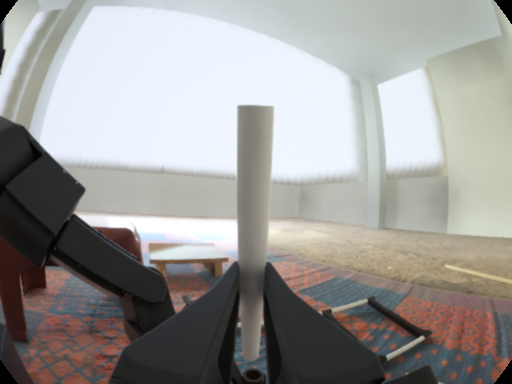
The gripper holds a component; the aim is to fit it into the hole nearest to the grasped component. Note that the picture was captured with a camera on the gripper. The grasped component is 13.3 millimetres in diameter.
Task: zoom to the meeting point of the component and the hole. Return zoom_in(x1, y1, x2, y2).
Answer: zoom_in(180, 264, 300, 384)
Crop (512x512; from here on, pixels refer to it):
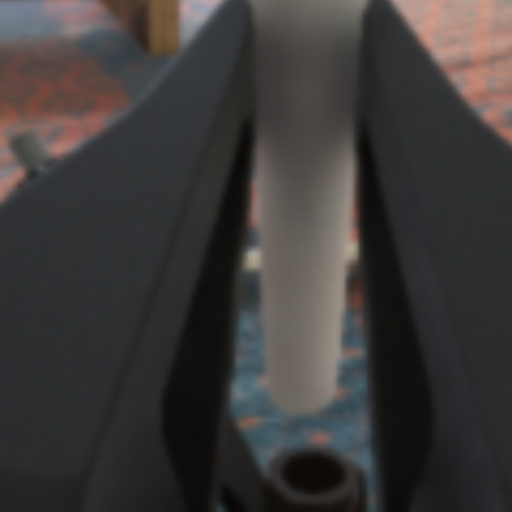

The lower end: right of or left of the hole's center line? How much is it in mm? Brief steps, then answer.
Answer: Lower end at (301, 385), hole at (313, 473)
Gap along the axis ≈ 30.9 mm
Pushed straight in, it lands at (296, 483)
Its miss has a component of 16.3 px left
Scale that way ≈ 4.79 px/mm
Offset = 16.3 / 4.79 = 3.4 mm
Answer: 3.4 mm left

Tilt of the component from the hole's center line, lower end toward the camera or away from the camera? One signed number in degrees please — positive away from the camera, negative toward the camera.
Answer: 24

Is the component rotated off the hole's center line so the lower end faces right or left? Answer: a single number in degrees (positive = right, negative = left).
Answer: 0

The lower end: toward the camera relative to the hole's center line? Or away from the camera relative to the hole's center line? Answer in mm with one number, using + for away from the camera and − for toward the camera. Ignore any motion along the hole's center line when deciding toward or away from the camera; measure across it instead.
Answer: -3.5

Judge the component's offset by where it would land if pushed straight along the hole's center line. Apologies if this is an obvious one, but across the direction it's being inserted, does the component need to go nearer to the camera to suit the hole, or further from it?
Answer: further

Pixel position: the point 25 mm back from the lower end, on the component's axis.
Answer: (302, 331)

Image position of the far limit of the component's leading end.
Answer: (303, 357)

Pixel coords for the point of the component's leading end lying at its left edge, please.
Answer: (266, 383)

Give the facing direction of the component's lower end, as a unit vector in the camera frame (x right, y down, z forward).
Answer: [-0.02, 0.93, 0.37]
